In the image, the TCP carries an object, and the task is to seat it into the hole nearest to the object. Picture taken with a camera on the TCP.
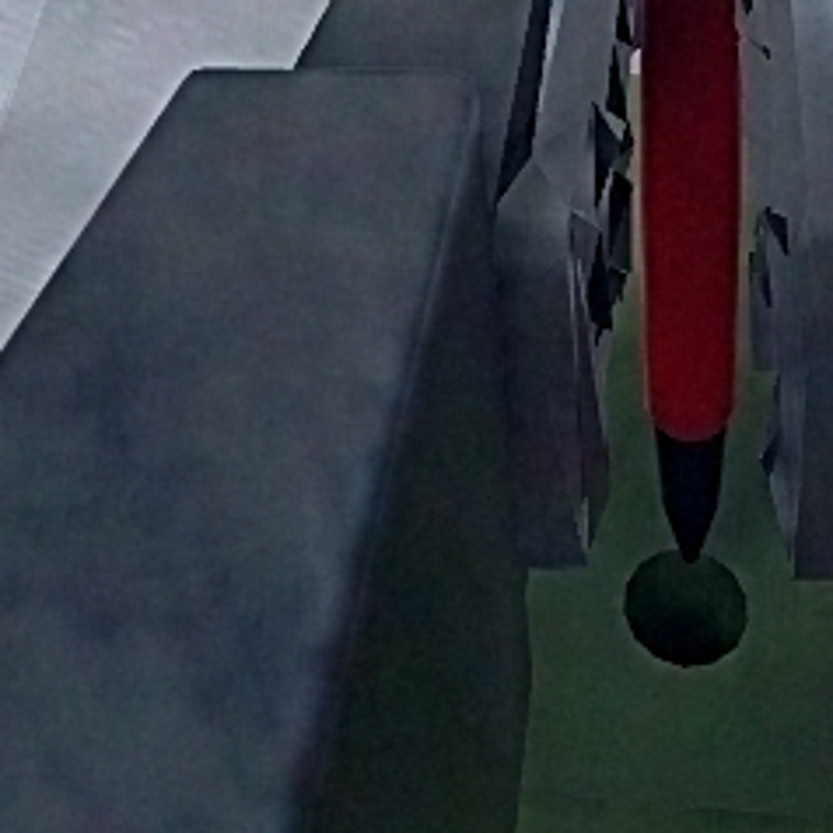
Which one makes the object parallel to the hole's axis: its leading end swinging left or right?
Left
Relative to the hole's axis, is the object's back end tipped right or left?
Left
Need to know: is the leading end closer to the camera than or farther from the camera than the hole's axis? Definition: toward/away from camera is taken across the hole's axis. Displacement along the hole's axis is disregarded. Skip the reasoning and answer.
Farther
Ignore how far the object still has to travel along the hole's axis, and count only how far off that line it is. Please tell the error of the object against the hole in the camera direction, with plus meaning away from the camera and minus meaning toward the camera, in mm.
+2.2 mm
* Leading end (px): (690, 555)
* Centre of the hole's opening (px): (685, 604)
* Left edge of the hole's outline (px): (624, 594)
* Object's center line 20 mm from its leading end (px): (690, 307)
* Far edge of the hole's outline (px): (691, 549)
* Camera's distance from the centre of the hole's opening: 9.9 cm
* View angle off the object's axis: 41.1 degrees
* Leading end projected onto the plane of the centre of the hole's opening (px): (688, 574)
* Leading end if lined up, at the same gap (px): (687, 585)
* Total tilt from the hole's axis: 4.3 degrees
